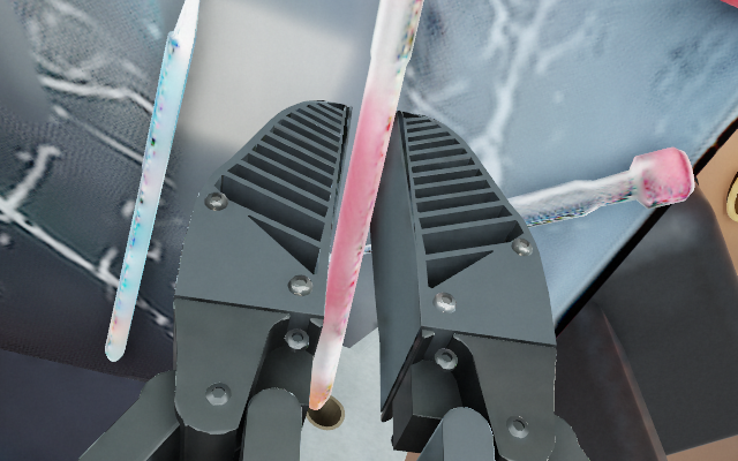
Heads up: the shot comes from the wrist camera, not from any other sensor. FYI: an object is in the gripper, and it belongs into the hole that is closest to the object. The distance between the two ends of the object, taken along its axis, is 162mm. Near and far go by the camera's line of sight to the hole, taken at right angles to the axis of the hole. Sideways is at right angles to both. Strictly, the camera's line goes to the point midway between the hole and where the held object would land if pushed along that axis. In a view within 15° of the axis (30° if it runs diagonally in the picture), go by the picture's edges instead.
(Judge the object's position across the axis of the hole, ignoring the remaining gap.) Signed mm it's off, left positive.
3.2 mm
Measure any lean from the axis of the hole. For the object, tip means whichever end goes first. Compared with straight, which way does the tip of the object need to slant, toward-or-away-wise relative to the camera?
Away from the camera
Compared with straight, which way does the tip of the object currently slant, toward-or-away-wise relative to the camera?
Toward the camera
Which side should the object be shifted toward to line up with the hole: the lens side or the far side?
the far side
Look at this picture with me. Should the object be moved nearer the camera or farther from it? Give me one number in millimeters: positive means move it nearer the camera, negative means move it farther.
-3.6 mm
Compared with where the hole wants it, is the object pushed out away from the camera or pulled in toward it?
Pulled in
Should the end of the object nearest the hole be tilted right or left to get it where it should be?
left
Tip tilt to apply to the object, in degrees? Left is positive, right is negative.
+12.5°
